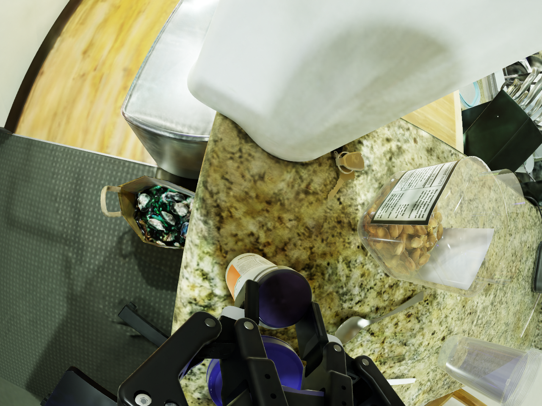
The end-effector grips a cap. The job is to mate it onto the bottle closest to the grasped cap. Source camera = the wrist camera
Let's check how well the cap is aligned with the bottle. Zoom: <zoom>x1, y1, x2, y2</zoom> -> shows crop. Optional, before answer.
<zoom>210, 210, 340, 340</zoom>
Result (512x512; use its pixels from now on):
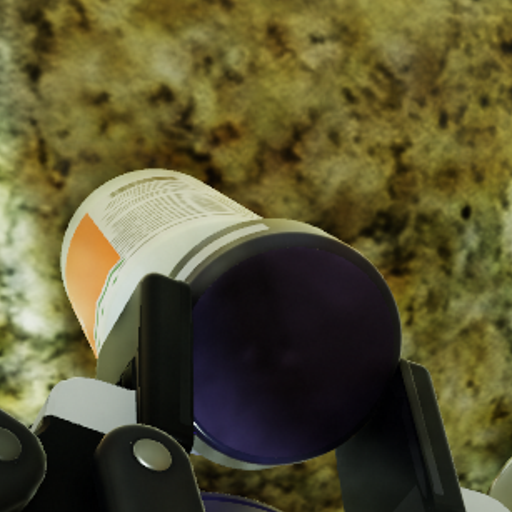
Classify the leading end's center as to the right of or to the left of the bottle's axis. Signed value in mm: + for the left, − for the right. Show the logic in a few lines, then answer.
Leading end at [264, 330], bottle at [263, 379]
Gap along the axis ≈ 5.7 mm
Pushed straight on, it lands at [254, 321]
Its miss has a component of 9.2 px to the left
Scale that way ≈ 5.43 px/mm
Offset = 9.2 / 5.43 = 1.7 mm
Answer: 1.7
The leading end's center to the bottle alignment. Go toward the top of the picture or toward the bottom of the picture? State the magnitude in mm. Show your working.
Leading end at [264, 330], bottle at [263, 379]
Gap along the axis ≈ 5.7 mm
Pushed straight on, it lands at [254, 321]
Its miss has a component of 59.2 px toward the top of the picture
Scale that way ≈ 5.26 px/mm
Offset = 59.2 / 5.26 = 11.3 mm
Answer: down, 11.3 mm
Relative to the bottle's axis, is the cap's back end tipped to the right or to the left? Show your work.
Leading end at [264, 330]
10 mm back along its center line: [281, 347]
If it were straight, that would be at [282, 347]
The difference has a component of 1.6 px to the left
At about 5.91 px/mm, that's 1.6 / 5.91 = 0.3 mm
Its back end leans asin(0.3 / 10) = 2° that way, so its leading end points to the right
Answer: left
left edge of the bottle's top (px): [164, 388]
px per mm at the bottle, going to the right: 5.4
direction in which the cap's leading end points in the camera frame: [-0.25, 0.05, 0.97]
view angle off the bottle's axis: 26°
